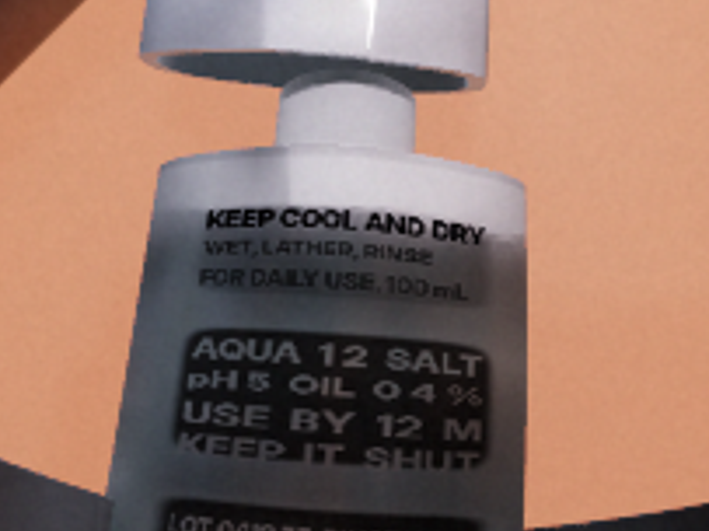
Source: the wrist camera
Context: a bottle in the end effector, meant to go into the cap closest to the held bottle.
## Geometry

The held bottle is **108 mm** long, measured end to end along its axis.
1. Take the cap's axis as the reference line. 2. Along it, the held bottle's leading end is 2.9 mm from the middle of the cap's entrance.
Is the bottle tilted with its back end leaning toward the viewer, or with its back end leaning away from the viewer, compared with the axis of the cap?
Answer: toward

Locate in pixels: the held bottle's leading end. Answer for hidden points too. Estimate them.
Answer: (348, 100)

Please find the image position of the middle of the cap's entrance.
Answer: (309, 73)

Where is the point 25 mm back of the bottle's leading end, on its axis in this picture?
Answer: (334, 285)

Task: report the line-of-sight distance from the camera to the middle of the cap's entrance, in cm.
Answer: 11.8 cm

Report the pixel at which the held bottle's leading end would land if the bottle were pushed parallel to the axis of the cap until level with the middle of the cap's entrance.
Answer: (350, 78)
